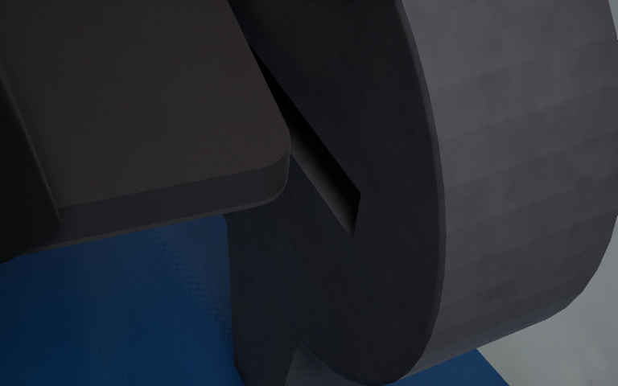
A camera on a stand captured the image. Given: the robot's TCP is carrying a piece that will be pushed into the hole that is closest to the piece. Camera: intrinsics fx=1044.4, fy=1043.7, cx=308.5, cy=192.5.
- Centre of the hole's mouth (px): [274, 105]
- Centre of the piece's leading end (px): [246, 62]
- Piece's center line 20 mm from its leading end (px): [160, 76]
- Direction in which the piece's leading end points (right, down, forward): [0.94, -0.19, 0.28]
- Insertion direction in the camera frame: [0.88, -0.28, 0.38]
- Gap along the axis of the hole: 0.008 m
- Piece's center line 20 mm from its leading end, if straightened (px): [164, 83]
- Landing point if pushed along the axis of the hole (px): [277, 54]
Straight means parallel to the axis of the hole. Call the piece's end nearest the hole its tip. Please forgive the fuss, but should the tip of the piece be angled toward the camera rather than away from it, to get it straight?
No
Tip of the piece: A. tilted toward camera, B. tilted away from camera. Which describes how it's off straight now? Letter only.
A
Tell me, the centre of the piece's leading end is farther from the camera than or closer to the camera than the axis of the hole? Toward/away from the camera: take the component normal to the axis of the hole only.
Closer
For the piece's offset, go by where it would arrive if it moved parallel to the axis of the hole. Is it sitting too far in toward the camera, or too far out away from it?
Too far in toward the camera
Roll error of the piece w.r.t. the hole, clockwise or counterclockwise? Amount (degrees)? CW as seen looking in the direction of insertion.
1° clockwise
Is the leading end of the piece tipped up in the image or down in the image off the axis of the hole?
Down
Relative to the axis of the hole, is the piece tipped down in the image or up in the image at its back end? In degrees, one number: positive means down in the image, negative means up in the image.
-5
